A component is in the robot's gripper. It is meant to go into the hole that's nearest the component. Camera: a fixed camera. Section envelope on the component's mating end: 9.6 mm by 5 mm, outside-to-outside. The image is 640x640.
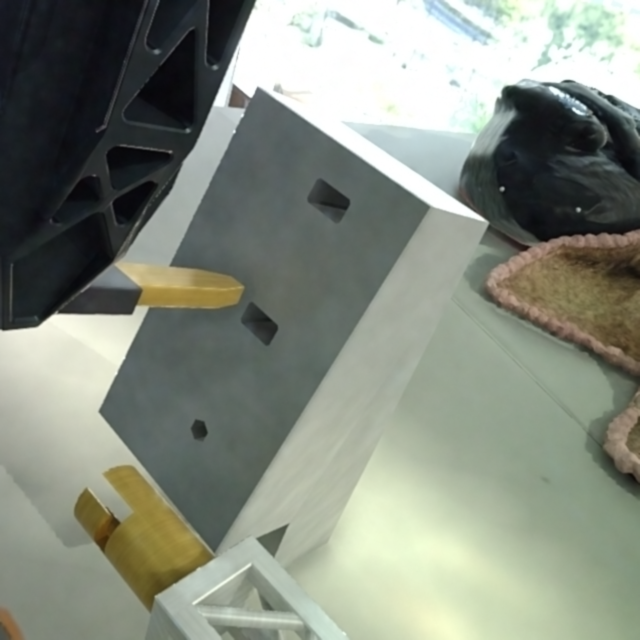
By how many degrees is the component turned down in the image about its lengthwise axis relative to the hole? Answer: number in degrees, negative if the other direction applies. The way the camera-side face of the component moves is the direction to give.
-4.5
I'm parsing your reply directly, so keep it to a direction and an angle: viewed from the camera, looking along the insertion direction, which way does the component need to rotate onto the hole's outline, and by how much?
clockwise 4.5°
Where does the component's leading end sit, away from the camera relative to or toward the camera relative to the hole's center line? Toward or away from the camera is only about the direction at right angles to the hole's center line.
Away
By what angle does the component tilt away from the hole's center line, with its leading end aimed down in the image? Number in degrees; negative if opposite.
+1.2
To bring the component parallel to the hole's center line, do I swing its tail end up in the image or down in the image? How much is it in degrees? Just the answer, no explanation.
Down, 1.2°
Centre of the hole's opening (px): (259, 323)
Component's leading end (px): (234, 290)
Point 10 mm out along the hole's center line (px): (231, 324)
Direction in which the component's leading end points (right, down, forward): [0.54, 0.00, 0.84]
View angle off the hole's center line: 39.0°
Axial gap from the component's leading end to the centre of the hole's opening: 6.3 mm
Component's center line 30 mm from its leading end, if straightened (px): (133, 287)
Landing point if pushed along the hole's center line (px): (251, 290)
